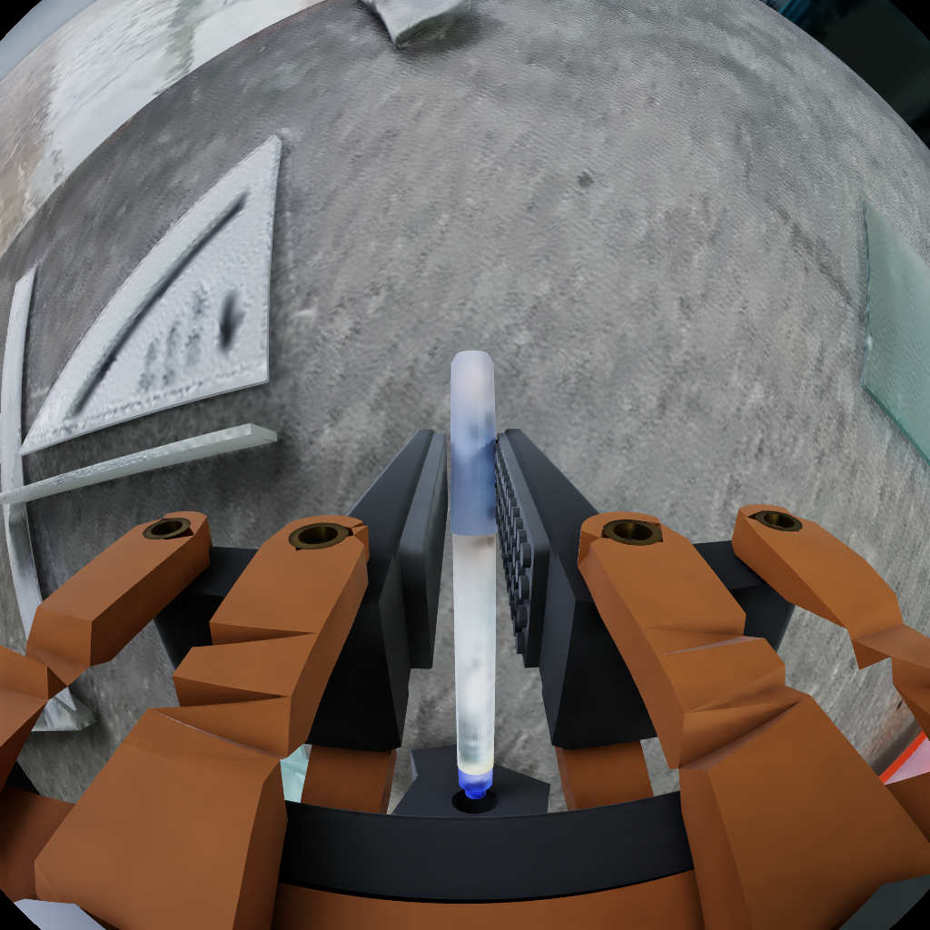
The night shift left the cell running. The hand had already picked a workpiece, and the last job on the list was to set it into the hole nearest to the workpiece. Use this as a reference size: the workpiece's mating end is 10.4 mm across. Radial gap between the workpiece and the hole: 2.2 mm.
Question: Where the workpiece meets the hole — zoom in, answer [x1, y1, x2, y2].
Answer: [400, 700, 560, 860]
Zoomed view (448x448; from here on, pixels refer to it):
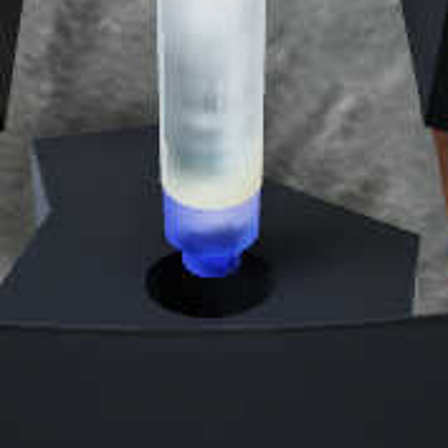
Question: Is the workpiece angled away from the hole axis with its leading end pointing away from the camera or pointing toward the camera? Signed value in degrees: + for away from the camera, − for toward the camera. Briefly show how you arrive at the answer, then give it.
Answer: If it were straight, the workpiece would be seen about 54° from end-on
It's seen about 46° from end-on
Its tail end leans 54 - 46 = 8° toward the camera, so its leading end points away from the camera
So: +8
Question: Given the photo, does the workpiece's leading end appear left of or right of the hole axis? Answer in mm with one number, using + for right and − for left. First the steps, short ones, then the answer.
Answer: Leading end at (211,258), hole at (210,280)
Gap along the axis ≈ 1.5 mm
Pushed straight in, it lands at (211,268)
Its miss has a component of 1.9 px right
Scale that way ≈ 8.82 px/mm
Offset = 1.9 / 8.82 = 0.2 mm
So: +0.2
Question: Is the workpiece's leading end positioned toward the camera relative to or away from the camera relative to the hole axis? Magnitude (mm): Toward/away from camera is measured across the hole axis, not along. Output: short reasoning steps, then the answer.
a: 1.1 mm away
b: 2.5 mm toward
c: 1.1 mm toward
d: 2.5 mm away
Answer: Leading end at (211,258), hole at (210,280)
Gap along the axis ≈ 1.5 mm
Pushed straight in, it lands at (211,268)
Its miss has a component of 11.9 px away from the camera
Scale that way ≈ 4.79 px/mm
Offset = 11.9 / 4.79 = 2.5 mm
So: d
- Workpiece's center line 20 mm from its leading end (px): (211,133)
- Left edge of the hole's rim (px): (143,280)
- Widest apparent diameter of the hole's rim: 131 px
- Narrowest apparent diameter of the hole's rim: 71 px
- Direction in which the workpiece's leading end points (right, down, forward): [0.01, 1.00, 0.02]
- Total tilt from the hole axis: 9°
